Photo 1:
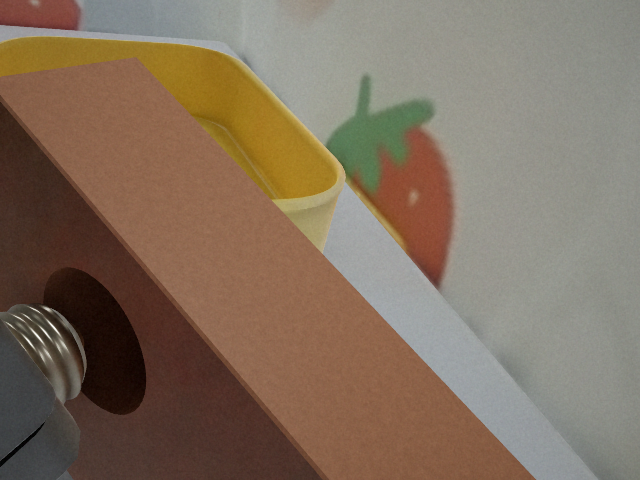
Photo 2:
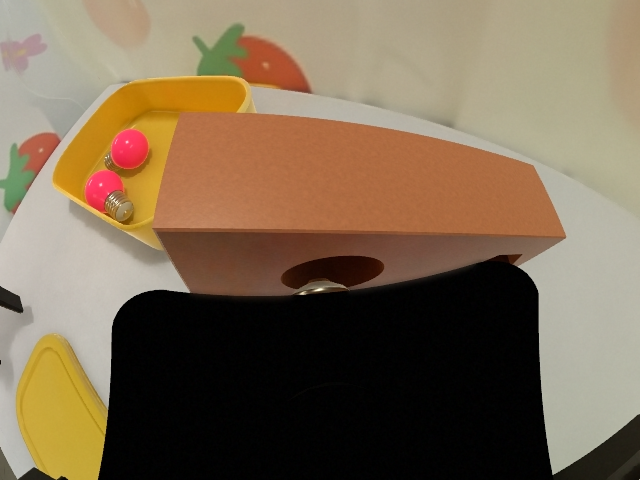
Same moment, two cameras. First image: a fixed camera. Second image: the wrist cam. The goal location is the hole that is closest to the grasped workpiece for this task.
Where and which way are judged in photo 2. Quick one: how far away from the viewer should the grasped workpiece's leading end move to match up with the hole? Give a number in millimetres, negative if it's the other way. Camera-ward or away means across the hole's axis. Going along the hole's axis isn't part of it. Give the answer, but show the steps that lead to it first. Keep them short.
Photo 2: leading end at (318, 279), hole at (332, 276)
Photo 1: leading end at (77, 334), hole at (92, 342)
Let g be the gap along the axis, d the offset away from photo 2's camera, and s the offset to the right in photo 2
s ≈ -5.3 mm
In photo 2 it looks 0.5 mm out along the axis: 0.95 g + 0.31 d + 0.01 s = 0.5
In photo 1 it looks -3.2 mm across the axis (down is positive): 0.62 d + 0.78 s = -3.2
Solving: g = 0.1 mm, d = 1.5 mm
Final answer: -1.5
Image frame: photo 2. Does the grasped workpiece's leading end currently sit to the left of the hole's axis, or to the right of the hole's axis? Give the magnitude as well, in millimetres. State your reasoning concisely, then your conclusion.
Leading end at (318, 279), hole at (332, 276)
Gap along the axis ≈ 0.0 mm
Pushed straight in, it lands at (318, 279)
Its miss has a component of 15.0 px to the left
Scale that way ≈ 2.81 px/mm
Offset = 15.0 / 2.81 = 5.3 mm
Final answer: 5.3 mm left
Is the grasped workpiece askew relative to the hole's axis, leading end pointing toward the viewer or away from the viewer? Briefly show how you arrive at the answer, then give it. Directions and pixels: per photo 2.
Leading end at (318, 279)
10 mm back along its center line: (321, 306)
If it were straight, that would be at (321, 306)
The difference has a component of 0.3 px away from the viewer
At about 0.6 px/mm, that's 0.3 / 0.6 = 0.5 mm
Its tail end leans asin(0.5 / 10) = 3° that way, so its leading end points toward the viewer
Final answer: toward
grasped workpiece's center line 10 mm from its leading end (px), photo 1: (38, 355)
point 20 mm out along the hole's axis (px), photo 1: (10, 383)
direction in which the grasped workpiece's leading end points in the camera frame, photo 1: [0.60, -0.36, 0.72]
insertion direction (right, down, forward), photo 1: [0.59, -0.32, 0.74]
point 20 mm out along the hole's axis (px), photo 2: (339, 331)
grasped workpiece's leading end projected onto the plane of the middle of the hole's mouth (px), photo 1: (77, 334)
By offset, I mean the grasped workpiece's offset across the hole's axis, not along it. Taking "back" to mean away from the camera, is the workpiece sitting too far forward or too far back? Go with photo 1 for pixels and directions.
too far back
